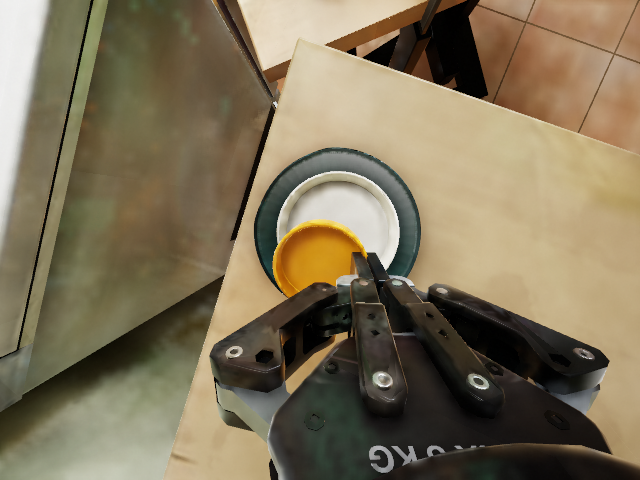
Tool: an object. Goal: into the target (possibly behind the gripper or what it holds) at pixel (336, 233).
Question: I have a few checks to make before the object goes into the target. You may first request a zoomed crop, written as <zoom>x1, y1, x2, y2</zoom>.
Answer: <zoom>190, 50, 490, 350</zoom>
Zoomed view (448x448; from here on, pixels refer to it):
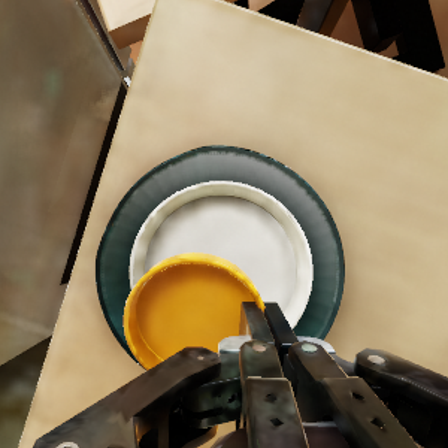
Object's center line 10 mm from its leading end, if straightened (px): [195, 320]
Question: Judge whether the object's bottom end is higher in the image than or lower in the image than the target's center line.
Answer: Lower
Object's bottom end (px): [196, 316]
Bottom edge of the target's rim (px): [218, 358]
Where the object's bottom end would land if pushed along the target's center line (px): [199, 302]
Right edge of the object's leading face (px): [263, 317]
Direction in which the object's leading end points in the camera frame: [0.08, -0.33, 0.94]
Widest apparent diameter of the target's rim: 174 px
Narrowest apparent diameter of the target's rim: 171 px
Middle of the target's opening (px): [219, 274]
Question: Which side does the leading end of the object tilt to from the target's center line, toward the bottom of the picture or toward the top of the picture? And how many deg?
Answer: Up, 12°
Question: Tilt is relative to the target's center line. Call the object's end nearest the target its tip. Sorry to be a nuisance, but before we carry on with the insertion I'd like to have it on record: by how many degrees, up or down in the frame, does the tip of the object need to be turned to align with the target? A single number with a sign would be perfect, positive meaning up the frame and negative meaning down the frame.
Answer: -12°
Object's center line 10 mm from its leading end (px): [194, 325]
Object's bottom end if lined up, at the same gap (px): [220, 282]
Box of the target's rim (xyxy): [133, 186, 306, 357]
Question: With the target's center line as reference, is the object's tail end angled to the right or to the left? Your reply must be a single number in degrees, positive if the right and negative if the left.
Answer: -2
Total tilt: 13°
